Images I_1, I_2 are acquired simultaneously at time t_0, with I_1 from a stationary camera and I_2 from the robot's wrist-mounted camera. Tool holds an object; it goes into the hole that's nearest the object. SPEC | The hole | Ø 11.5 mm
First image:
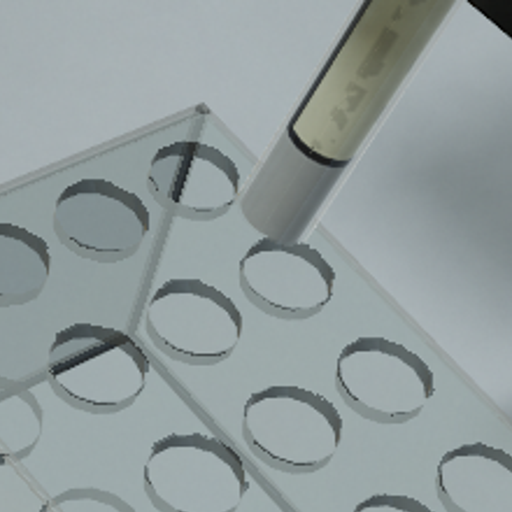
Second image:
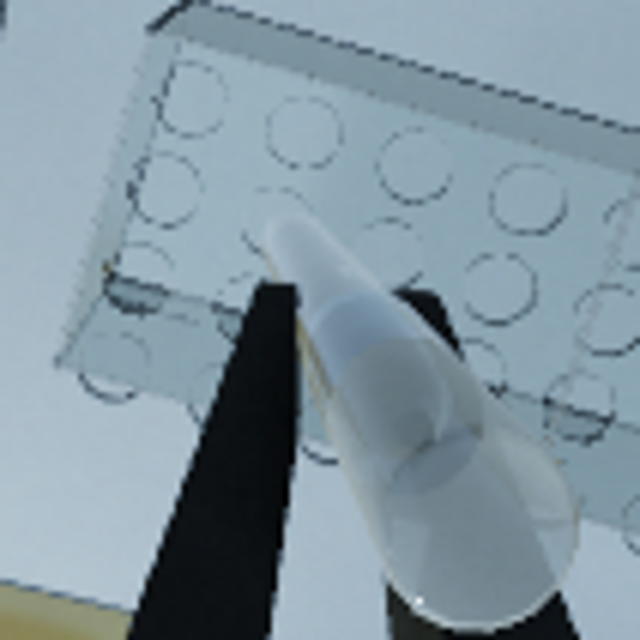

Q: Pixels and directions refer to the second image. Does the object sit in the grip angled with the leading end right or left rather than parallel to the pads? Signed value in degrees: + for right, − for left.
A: 0
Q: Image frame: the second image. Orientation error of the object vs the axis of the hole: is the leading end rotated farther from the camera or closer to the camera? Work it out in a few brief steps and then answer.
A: Leading end at (293, 242)
50 mm back along its center line: (323, 290)
If it were straight, that would be at (260, 374)
The difference has a component of 93.6 px closer to the camera
At about 8.85 px/mm, that's 93.6 / 8.85 = 10.6 mm
Its tail end leans asin(10.6 / 50) = 12° that way, so its leading end points farther from the camera
Answer: Farther
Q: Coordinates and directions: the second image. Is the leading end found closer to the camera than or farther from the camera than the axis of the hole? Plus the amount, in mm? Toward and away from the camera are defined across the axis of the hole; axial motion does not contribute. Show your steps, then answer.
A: The second image: leading end at (293, 242), hole at (276, 224)
The first image: leading end at (272, 216), hole at (195, 317)
Let g be the gap along the axis, d the offset away from the second image's camera, and s the offset to the right in the second image
s ≈ 3.3 mm
In the second image it looks 1.8 mm out along the axis: 0.28 g + 0.96 d - 0.03 s = 1.8
In the first image it looks 13.9 mm out along the axis: 0.7 g - 0.58 d - 0.41 s = 13.9
Solving: g = 18.9 mm, d = -3.5 mm
Answer: Closer, 3.5 mm
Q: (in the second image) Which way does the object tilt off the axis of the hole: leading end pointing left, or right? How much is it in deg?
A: Left, 5 degrees
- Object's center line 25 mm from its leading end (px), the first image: (377, 52)
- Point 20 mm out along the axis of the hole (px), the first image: (234, 201)
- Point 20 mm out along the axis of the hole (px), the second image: (264, 261)
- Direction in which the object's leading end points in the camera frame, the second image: [-0.10, 0.05, 0.99]
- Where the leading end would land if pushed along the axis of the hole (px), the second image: (301, 209)
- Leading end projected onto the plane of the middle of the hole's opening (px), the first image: (233, 324)
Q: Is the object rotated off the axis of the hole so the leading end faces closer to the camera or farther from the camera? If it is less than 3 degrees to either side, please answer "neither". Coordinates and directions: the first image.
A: Closer
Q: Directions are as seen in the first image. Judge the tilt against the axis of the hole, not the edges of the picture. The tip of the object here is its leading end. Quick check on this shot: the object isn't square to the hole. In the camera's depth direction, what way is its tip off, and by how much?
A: Toward the camera, 7°
